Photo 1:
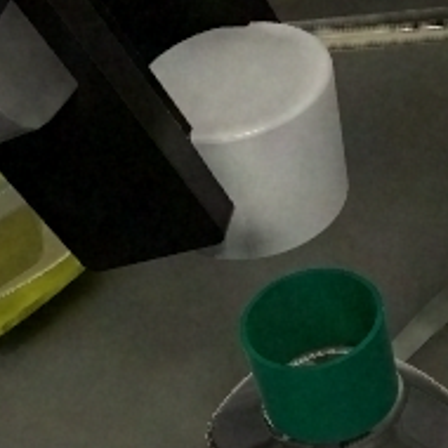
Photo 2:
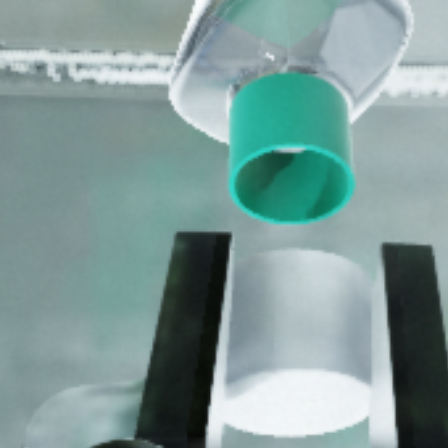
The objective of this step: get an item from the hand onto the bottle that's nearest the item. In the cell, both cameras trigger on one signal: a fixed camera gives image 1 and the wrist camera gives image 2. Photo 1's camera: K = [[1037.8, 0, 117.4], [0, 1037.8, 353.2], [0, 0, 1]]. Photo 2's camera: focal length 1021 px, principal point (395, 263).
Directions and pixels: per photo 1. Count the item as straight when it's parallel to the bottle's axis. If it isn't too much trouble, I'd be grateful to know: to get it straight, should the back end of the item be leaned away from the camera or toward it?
Away

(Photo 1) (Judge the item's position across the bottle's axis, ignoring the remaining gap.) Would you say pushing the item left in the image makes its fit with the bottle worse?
Yes

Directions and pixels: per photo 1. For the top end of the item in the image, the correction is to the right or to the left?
left

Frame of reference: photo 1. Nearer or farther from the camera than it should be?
farther

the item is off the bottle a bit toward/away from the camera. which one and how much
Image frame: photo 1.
away, 0.8 mm
